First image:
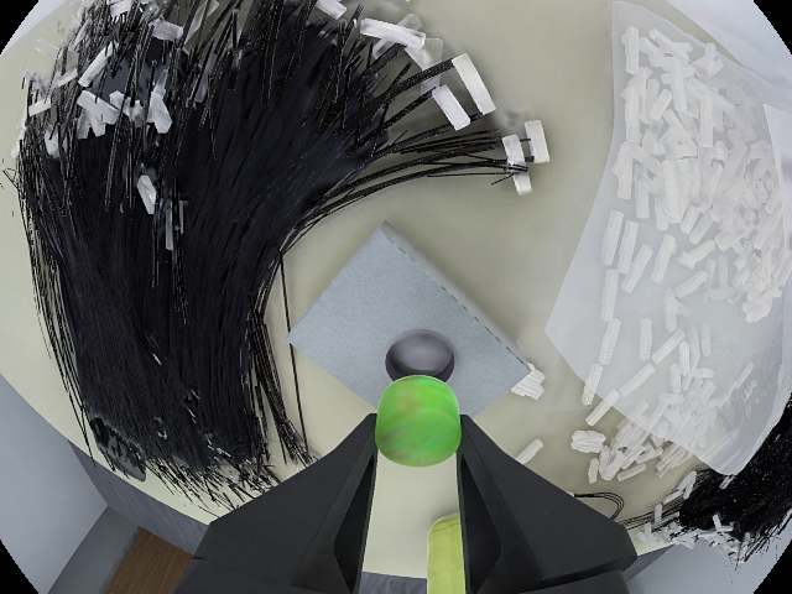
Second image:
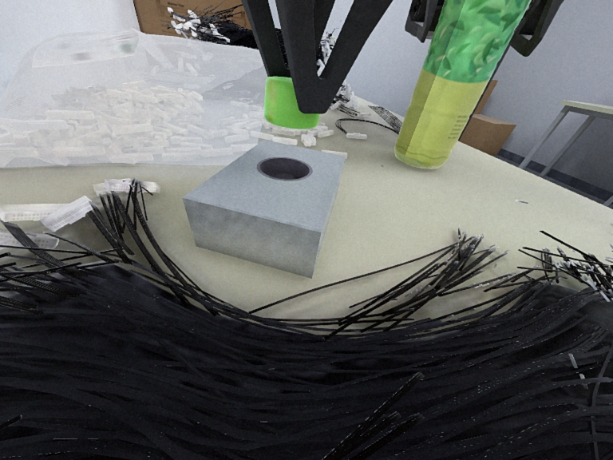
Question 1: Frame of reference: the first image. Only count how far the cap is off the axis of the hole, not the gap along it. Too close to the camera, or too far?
Too far.

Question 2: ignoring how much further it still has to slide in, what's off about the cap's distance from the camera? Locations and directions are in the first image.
it's too far

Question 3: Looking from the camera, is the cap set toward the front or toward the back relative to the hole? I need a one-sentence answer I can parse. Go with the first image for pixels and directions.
It is set toward the back.
